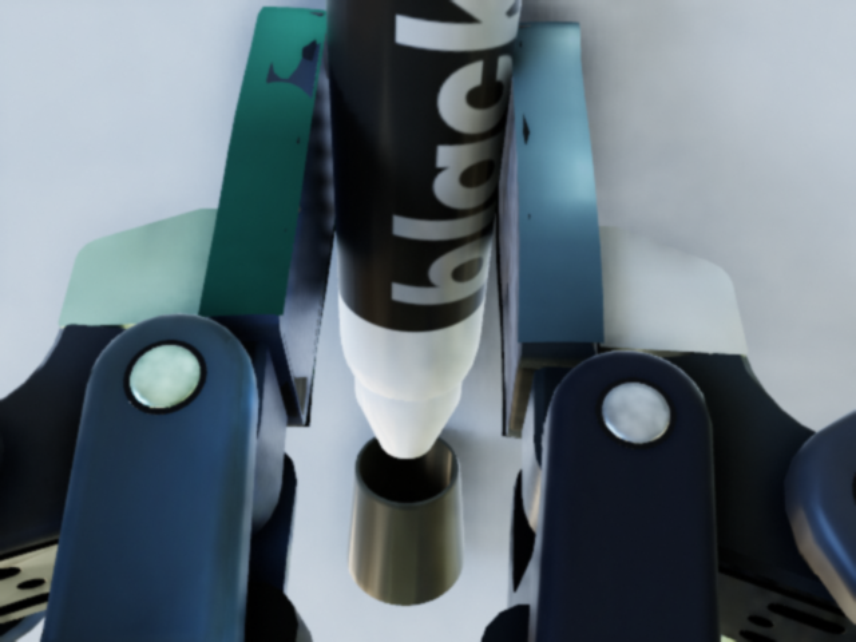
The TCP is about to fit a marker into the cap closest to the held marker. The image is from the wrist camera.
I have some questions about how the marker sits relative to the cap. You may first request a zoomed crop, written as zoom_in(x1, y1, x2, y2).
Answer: zoom_in(200, 130, 630, 560)
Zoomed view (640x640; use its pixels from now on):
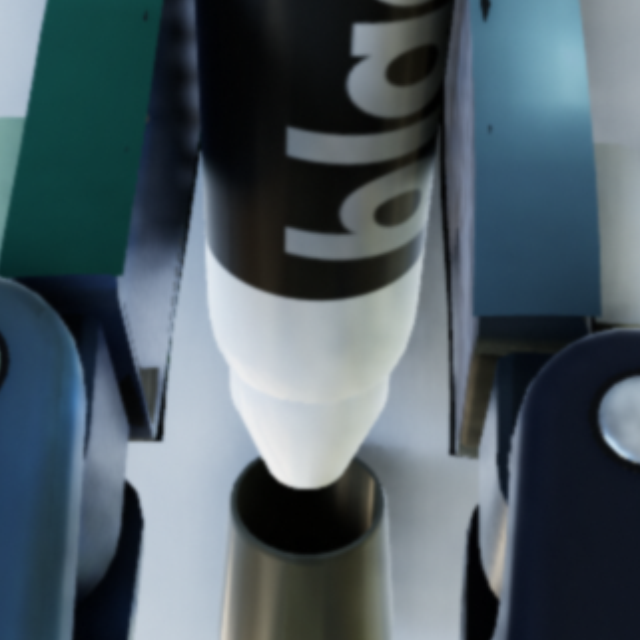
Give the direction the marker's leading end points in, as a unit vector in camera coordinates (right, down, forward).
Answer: [-0.04, 0.75, 0.66]
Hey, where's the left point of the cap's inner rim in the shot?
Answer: (235, 498)
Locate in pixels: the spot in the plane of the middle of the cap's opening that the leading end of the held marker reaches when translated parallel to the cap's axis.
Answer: (306, 515)
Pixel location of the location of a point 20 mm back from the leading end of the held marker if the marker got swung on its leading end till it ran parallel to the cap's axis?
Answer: (308, 296)
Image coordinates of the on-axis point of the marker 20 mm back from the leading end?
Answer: (312, 304)
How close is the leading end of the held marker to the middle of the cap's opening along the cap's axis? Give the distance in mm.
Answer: 8.5 mm
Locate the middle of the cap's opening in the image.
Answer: (307, 498)
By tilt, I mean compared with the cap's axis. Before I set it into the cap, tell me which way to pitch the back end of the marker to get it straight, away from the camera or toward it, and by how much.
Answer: Away from the camera by 3°
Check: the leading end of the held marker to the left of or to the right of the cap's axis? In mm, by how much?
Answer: 0.2 mm left
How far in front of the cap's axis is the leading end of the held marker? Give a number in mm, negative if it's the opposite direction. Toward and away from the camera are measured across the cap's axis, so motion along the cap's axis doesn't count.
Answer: 2.2
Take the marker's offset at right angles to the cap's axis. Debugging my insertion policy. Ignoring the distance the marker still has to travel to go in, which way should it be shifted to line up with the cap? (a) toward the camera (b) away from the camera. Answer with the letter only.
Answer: b
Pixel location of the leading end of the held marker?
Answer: (306, 456)
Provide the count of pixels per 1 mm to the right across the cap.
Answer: 9.8
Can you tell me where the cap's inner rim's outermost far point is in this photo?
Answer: (308, 446)
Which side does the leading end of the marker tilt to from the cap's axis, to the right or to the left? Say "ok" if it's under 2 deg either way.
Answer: ok
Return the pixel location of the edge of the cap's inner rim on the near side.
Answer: (307, 555)
